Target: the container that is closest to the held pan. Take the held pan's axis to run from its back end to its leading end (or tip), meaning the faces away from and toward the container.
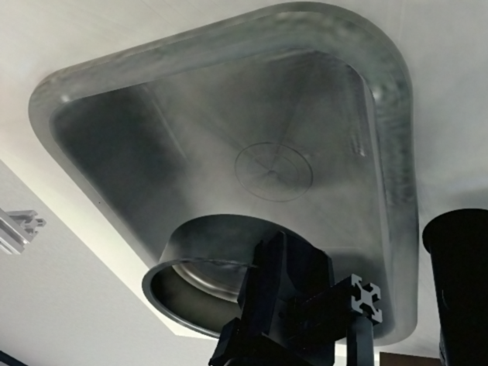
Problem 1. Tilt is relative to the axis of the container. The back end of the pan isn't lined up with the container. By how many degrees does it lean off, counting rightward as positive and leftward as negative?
+4°
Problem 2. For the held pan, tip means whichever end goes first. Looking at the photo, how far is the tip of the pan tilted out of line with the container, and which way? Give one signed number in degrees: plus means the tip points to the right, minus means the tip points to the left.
-4°
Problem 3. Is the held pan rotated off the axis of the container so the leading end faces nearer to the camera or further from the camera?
Nearer
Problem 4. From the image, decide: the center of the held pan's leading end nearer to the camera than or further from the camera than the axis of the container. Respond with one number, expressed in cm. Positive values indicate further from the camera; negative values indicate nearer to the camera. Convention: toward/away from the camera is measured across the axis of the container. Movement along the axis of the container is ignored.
-0.2
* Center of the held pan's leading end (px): (245, 260)
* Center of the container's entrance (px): (247, 249)
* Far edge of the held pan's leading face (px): (236, 292)
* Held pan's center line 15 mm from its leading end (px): (240, 284)
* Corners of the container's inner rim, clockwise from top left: (20, 107), (375, 22), (404, 347), (204, 325)
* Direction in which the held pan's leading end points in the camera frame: [0.18, -0.73, 0.66]
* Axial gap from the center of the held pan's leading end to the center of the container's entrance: 0.9 cm
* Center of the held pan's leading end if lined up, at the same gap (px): (243, 261)
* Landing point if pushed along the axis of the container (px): (249, 248)
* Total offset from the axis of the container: 0.2 cm
